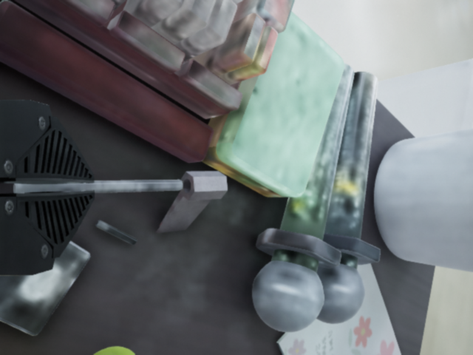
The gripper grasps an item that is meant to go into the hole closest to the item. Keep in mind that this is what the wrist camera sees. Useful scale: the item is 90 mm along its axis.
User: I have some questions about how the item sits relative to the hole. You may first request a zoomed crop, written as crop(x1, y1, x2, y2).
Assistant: crop(120, 150, 220, 250)
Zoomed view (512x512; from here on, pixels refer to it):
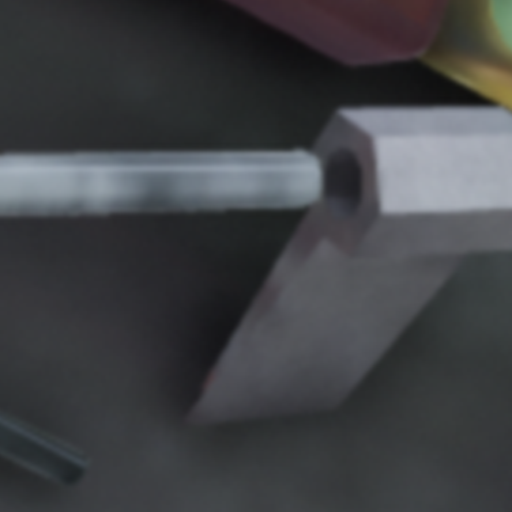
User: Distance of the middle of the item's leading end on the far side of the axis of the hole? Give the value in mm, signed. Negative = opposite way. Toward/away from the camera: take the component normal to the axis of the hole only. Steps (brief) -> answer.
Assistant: Leading end at (310, 178), hole at (342, 183)
Gap along the axis ≈ 6.5 mm
Pushed straight in, it lands at (356, 177)
Its miss has a component of 14.0 px closer to the camera
Scale that way ≈ 4.46 px/mm
Offset = 14.0 / 4.46 = 3.1 mm
Final answer: -3.1
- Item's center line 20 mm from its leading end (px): (157, 182)
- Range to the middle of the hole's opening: 25.9 cm
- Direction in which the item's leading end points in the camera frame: [0.77, -0.01, 0.64]
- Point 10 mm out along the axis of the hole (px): (270, 186)
